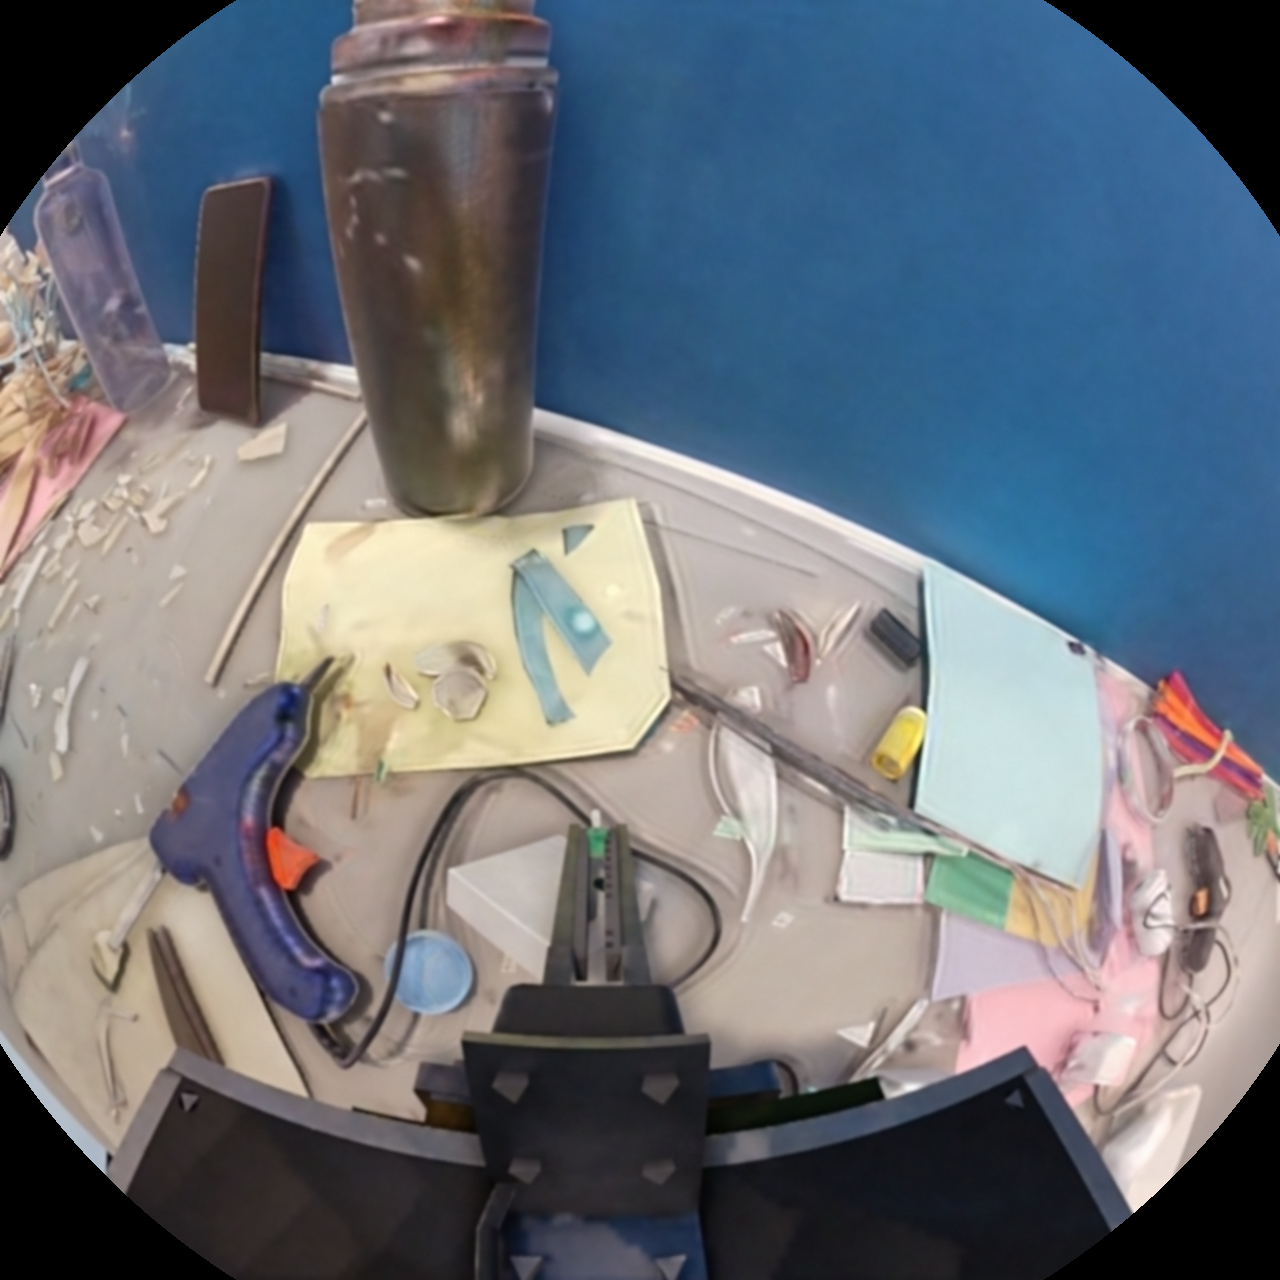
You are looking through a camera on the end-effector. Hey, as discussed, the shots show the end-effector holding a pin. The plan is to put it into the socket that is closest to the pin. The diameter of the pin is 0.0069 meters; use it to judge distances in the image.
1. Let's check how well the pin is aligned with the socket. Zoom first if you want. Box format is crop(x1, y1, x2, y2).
crop(500, 790, 650, 940)
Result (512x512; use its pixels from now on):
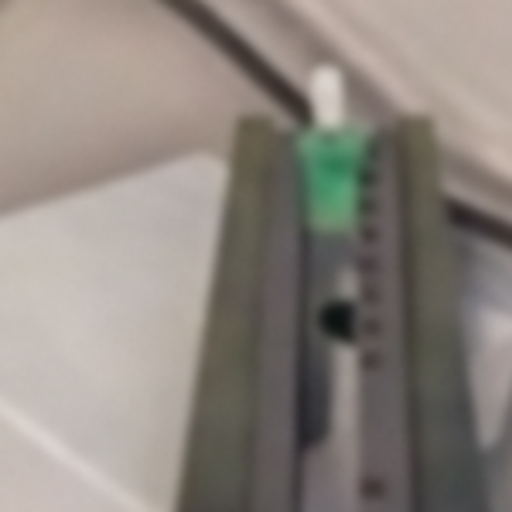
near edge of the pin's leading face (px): [333, 236]
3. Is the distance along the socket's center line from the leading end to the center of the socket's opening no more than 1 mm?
no
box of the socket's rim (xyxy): [327, 302, 412, 348]
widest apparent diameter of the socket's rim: 86 px
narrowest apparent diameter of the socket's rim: 43 px
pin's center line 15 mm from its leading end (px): [327, 87]
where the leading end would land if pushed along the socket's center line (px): [319, 306]
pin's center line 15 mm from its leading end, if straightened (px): [364, 74]
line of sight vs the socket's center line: 58°
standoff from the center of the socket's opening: 11 mm
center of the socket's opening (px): [370, 325]
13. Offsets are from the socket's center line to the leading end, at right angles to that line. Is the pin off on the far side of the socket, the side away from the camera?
Yes
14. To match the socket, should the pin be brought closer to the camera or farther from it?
Closer
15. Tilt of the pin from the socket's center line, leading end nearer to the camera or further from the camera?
further
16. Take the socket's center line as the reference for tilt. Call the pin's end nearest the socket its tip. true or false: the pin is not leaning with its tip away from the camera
false
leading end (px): [337, 213]
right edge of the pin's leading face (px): [373, 214]
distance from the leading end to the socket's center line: 5 mm
